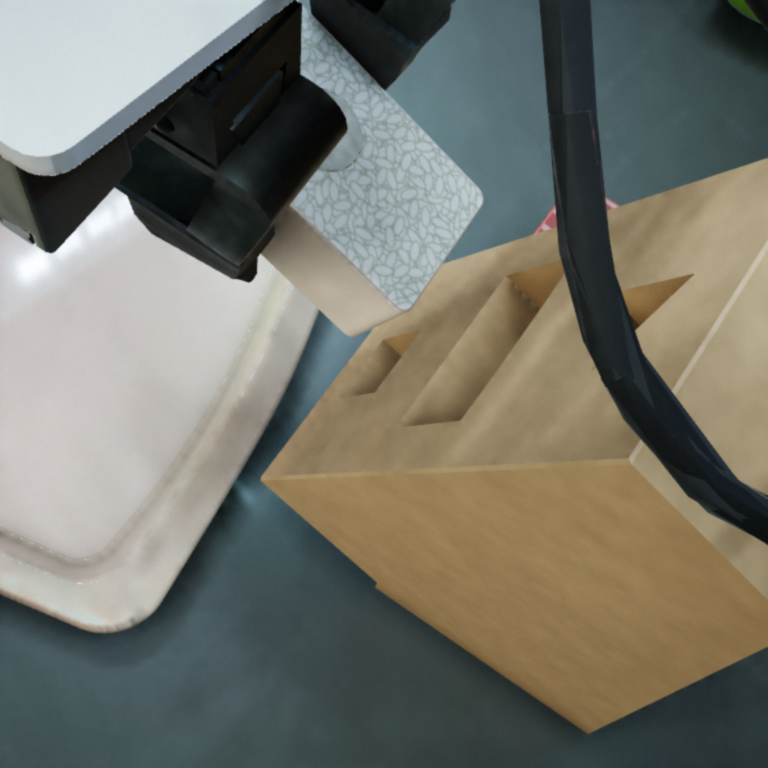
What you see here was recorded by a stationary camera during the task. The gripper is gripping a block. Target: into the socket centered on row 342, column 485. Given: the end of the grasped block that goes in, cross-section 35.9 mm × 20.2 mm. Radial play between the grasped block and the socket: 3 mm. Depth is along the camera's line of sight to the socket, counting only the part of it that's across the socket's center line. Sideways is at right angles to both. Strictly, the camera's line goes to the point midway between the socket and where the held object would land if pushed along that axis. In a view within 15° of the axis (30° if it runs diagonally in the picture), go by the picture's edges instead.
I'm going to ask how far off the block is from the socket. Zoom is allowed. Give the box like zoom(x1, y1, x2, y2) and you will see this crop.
zoom(250, 120, 650, 520)
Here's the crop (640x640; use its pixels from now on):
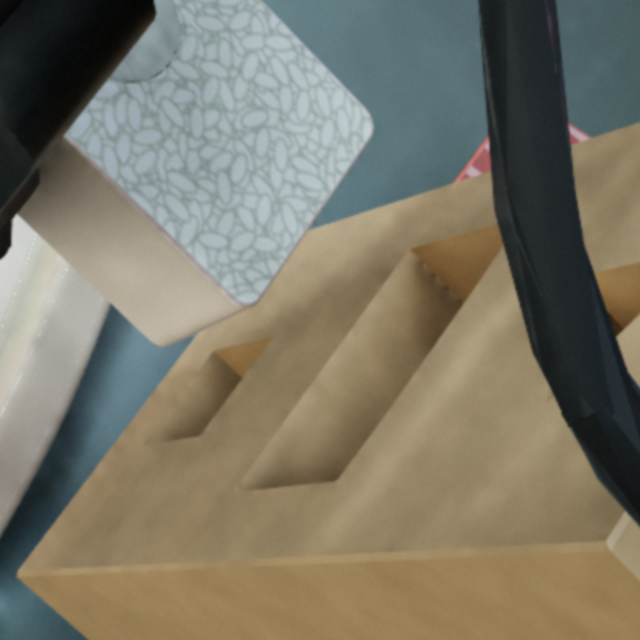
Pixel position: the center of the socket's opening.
(376, 356)
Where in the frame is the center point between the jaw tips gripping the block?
(77, 87)
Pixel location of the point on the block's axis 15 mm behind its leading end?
(192, 158)
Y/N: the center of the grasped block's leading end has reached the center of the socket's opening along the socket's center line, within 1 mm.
no
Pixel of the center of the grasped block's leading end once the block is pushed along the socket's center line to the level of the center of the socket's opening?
(354, 319)
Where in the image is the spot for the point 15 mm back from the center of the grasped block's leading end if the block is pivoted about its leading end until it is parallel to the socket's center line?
(192, 158)
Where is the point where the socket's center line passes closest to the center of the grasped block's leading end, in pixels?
(292, 272)
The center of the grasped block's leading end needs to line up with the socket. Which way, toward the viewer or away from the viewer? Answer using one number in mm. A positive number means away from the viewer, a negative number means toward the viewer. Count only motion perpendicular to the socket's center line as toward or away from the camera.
-16.5
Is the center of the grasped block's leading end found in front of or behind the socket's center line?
behind
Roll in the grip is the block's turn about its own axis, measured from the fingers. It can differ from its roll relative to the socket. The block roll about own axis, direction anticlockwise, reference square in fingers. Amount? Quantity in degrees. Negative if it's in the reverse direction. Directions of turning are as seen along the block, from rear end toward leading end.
9
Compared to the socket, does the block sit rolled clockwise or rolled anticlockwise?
anticlockwise
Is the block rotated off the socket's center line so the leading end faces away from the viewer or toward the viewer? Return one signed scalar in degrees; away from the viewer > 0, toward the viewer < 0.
-1
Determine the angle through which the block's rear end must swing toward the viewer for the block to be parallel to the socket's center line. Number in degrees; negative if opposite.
1
